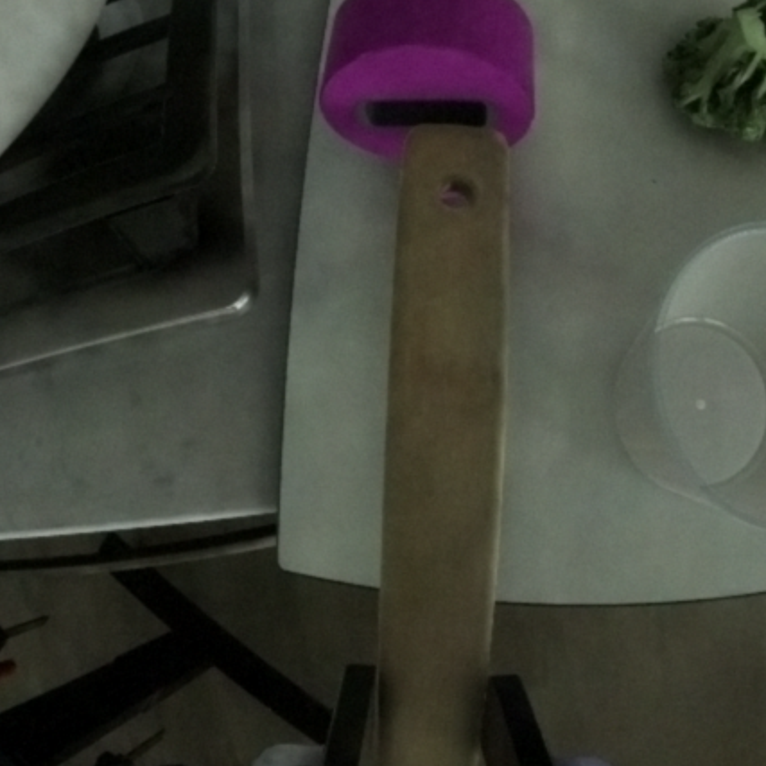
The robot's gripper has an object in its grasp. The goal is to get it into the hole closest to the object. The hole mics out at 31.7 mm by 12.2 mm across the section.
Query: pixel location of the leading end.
(457, 128)
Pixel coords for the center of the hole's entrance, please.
(426, 113)
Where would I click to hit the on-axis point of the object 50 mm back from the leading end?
(449, 320)
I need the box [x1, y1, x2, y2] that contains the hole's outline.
[361, 101, 487, 127]
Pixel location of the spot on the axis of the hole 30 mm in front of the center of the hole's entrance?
(417, 216)
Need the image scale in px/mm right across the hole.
3.9
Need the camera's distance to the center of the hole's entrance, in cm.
16.2 cm
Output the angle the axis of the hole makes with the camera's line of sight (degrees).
56°
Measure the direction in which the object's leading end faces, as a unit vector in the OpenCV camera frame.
[0.05, -0.99, 0.13]
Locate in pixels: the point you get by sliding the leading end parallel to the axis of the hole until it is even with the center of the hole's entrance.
(458, 107)
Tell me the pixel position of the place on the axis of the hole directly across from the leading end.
(424, 134)
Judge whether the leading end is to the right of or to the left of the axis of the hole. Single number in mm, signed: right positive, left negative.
8.1
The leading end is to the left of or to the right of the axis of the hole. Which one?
right
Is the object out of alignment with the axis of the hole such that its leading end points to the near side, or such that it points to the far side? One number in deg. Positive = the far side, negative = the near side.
0
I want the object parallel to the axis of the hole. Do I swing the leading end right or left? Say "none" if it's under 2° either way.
none
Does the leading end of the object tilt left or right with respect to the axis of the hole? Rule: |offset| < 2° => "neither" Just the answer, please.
neither
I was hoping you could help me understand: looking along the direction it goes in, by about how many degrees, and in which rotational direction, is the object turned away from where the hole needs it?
7° clockwise
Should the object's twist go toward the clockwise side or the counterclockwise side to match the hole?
counterclockwise
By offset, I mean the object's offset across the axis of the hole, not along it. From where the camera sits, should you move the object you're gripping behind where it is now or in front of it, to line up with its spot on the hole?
Behind
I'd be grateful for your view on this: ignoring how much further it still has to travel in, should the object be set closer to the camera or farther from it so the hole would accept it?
farther
